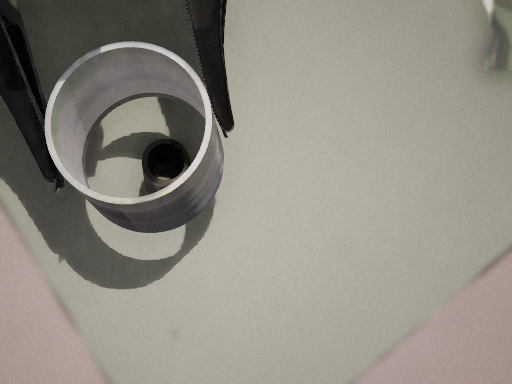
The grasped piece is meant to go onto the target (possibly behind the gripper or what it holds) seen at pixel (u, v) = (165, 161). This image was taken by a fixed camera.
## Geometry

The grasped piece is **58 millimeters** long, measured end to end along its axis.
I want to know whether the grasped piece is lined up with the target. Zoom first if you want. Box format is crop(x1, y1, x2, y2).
crop(40, 50, 240, 250)
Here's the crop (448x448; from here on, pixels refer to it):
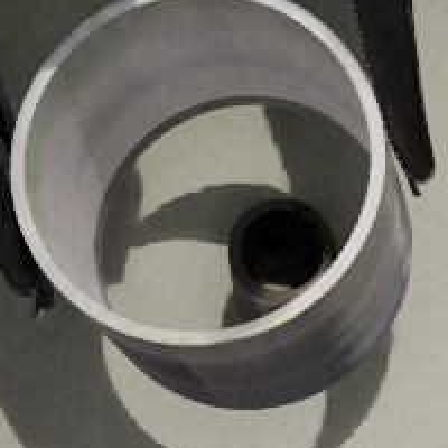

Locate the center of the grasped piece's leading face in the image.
(250, 250)

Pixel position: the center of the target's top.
(282, 250)

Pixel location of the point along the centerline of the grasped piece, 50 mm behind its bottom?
(205, 174)

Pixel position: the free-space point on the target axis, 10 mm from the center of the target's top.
(281, 237)

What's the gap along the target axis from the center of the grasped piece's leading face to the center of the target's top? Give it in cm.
Hard to tell from nearly end-on: roughly 0.00 to 1.00 cm. A side view would settle it.

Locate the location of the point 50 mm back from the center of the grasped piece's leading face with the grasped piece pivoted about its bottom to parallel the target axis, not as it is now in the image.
(244, 176)

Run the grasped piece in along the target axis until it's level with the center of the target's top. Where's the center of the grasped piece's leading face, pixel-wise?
(250, 254)

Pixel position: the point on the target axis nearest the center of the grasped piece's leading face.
(282, 246)

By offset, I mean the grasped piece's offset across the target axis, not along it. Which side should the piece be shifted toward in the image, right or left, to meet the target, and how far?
Right, 5.2 mm

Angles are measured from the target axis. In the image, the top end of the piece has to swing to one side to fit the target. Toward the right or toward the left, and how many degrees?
Toward the right, 6°
